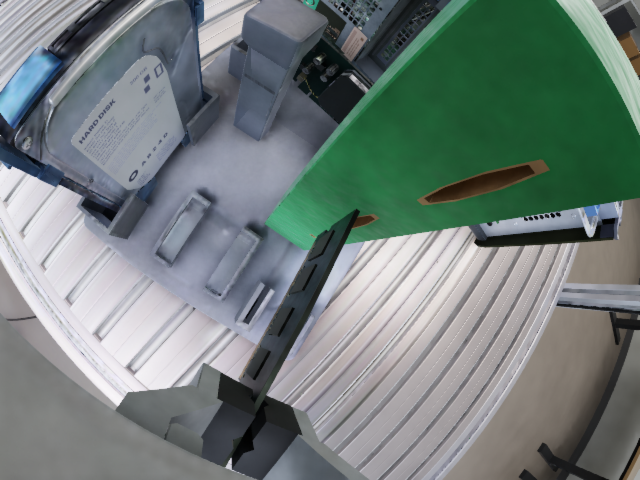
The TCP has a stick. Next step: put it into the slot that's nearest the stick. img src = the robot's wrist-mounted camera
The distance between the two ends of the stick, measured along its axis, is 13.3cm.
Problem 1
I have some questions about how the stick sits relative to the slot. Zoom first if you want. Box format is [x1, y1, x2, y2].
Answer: [120, 110, 480, 470]
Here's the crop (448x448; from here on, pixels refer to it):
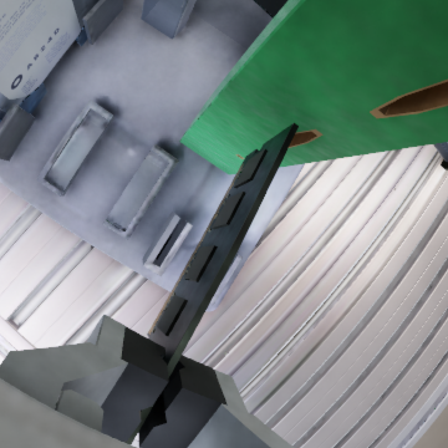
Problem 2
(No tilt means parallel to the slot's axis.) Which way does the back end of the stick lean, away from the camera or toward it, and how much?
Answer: Toward the camera, 13 degrees.
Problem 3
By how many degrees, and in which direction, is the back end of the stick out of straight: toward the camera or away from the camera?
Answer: 13°, toward the camera
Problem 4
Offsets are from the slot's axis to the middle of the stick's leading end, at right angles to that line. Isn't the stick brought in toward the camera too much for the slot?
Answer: Yes
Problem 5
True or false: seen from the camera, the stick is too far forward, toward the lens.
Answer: True
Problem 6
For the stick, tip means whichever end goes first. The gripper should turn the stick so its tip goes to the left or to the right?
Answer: So the tip goes to the right.
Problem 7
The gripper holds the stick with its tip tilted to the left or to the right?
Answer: The tip is tilted to the left.
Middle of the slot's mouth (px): [292, 140]
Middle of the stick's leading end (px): [269, 142]
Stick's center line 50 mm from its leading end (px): [180, 308]
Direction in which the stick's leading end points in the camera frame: [0.44, -0.80, 0.42]
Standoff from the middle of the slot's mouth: 8.1 mm
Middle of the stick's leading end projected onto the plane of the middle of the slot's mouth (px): [283, 119]
